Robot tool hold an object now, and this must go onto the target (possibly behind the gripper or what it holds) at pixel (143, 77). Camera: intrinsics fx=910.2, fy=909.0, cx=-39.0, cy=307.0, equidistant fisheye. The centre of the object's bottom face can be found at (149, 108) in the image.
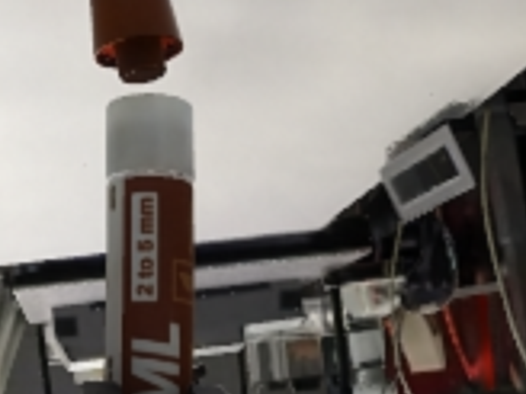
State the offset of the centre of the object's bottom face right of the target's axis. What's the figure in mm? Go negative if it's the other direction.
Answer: 0.2

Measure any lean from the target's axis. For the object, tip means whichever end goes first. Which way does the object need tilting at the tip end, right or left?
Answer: Left

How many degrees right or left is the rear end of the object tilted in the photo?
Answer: 8° left.

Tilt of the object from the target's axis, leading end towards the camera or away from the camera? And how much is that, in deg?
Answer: 3 degrees away

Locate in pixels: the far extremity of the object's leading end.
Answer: (151, 122)

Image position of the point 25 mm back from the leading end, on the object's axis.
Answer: (150, 227)

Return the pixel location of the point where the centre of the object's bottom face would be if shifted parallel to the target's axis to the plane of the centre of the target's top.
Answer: (144, 76)

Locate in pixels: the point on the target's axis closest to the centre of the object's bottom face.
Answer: (148, 108)

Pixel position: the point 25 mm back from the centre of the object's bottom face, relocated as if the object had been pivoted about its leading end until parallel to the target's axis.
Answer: (167, 227)
